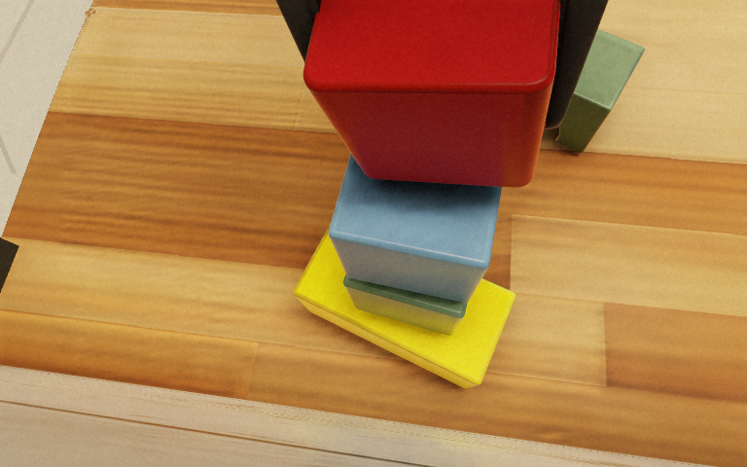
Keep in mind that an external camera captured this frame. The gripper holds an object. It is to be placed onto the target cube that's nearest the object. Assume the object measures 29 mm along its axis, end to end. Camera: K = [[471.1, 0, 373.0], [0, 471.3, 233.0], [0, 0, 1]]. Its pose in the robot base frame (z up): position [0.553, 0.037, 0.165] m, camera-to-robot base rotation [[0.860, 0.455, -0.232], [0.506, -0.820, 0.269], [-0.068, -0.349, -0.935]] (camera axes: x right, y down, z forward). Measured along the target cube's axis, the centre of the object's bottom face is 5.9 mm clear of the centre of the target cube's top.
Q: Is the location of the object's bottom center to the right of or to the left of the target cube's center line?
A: right
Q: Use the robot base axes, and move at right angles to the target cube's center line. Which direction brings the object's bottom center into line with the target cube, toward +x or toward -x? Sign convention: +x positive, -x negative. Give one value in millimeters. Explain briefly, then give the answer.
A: Move to the right ≈ -4.0 mm, along [0.93, 0.38, 0.00]
Move away from the viewer ≈ -11.3 mm, along [-0.38, 0.93, 0.00]
x: -4.0 × 0.93 + -11.3 × -0.38 = 0.6 mm
Answer: 0.6
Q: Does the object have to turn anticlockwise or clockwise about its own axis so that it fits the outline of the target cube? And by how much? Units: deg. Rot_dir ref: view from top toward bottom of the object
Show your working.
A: Across its bottom, its midline runs from x=373, y=106 to x=539, y=109
Matched to the target cube, that would run from x=374, y=102 to x=539, y=113
So it's rolled about 3° anticlockwise
Answer: 3 degrees clockwise
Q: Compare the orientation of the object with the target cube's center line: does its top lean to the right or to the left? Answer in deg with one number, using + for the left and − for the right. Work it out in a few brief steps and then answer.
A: Bottom at x=452, y=108
20 mm back along its center line: x=440, y=33
If it were straight, that would be at x=465, y=21
The difference has a component of 23.3 px to the left
At about 7.29 px/mm, that's 23.3 / 7.29 = 3.2 mm
Its top leans asin(3.2 / 20) = 9° that way, so its bottom points to the right
Answer: 9
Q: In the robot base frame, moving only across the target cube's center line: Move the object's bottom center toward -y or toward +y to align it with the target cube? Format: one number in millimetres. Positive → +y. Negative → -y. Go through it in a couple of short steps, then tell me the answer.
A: Move to the right ≈ -4.0 mm, along [0.93, 0.38, 0.00]
Move away from the viewer ≈ -11.3 mm, along [-0.38, 0.93, 0.00]
y: -4.0 × 0.38 + -11.3 × 0.93 = -12.0 mm
Answer: -12.0
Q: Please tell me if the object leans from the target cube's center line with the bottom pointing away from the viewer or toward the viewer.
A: away
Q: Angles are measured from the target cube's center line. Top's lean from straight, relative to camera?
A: 6° toward the camera.
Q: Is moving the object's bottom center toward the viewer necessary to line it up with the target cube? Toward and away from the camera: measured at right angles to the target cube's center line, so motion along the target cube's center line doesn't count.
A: yes
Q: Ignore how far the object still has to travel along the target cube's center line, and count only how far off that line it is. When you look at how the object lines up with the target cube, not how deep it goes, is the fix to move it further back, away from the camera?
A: No
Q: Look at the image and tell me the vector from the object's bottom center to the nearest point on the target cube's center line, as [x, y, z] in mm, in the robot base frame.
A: [0.6, -11.9, 0.0]
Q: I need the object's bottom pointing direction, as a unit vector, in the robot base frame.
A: [0.11, 0.15, -0.98]
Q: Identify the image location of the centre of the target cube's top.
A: x=422, y=177
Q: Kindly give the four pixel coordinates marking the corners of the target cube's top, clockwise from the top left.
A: x=363, y=100, x=513, y=122, x=491, y=268, x=325, y=235
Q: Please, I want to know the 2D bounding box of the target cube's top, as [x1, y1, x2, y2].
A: [325, 100, 513, 268]
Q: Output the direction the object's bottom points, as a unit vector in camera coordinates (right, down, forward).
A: [0.24, 0.27, 0.93]
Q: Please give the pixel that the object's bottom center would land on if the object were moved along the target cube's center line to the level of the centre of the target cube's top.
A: x=449, y=126
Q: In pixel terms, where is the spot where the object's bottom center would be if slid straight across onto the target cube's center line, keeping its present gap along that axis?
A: x=423, y=161
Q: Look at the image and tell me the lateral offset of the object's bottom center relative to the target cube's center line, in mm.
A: 12.0
